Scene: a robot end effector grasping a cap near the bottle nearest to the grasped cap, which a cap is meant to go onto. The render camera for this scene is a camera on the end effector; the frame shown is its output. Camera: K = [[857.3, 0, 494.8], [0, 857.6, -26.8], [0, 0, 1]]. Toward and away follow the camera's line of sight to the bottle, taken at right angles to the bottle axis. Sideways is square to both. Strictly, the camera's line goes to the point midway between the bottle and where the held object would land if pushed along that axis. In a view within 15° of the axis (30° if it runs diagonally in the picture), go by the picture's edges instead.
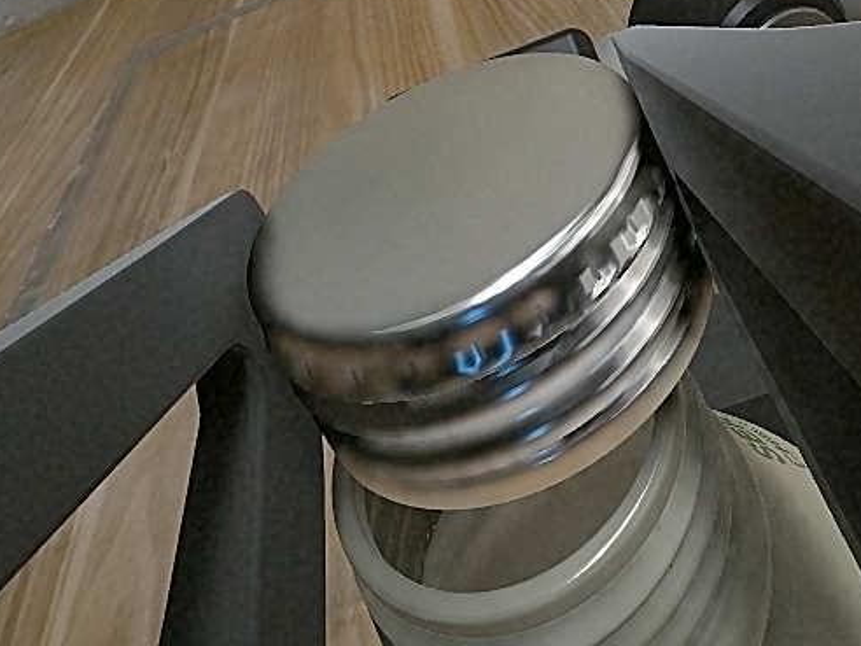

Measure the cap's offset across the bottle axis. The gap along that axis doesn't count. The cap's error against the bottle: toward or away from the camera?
Away
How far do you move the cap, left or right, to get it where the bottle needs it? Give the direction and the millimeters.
5.6 mm left
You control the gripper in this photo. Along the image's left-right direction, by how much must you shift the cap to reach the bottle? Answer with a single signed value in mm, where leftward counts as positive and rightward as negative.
+5.6 mm
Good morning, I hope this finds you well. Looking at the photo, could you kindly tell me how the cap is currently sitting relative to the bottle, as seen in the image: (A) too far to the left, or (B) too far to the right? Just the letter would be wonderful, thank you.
B
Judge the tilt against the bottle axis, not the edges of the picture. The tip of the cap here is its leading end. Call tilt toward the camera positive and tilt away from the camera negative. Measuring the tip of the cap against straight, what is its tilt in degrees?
+5°
